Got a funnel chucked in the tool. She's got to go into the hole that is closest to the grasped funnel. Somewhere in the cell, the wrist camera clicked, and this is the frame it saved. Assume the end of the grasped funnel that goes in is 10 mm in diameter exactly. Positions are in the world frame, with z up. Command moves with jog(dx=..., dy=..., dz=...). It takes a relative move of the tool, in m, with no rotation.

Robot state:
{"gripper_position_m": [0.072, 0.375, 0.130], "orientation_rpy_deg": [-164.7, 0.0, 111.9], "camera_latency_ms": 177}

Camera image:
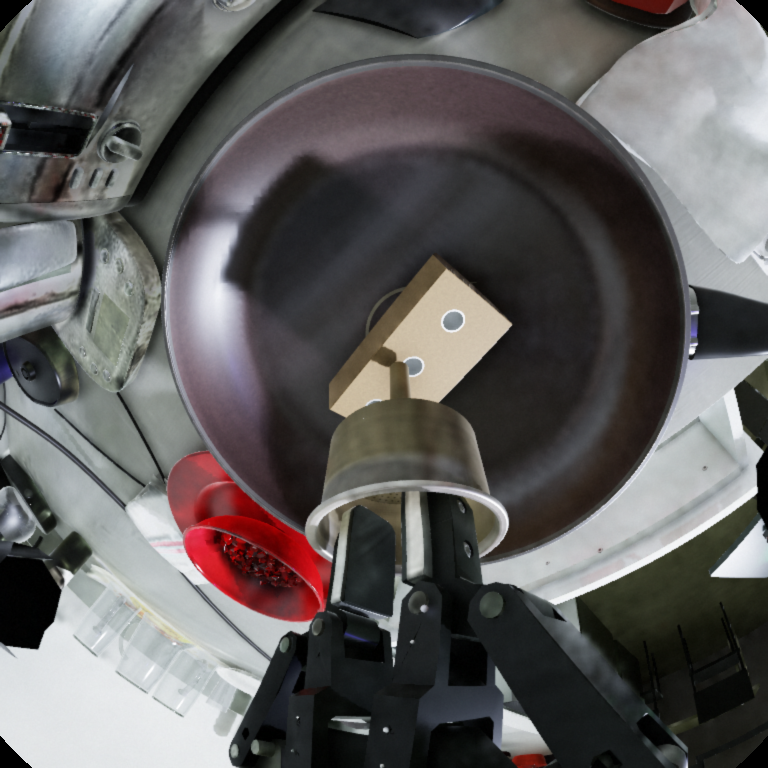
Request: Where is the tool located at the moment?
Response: [0.072, 0.375, 0.130]
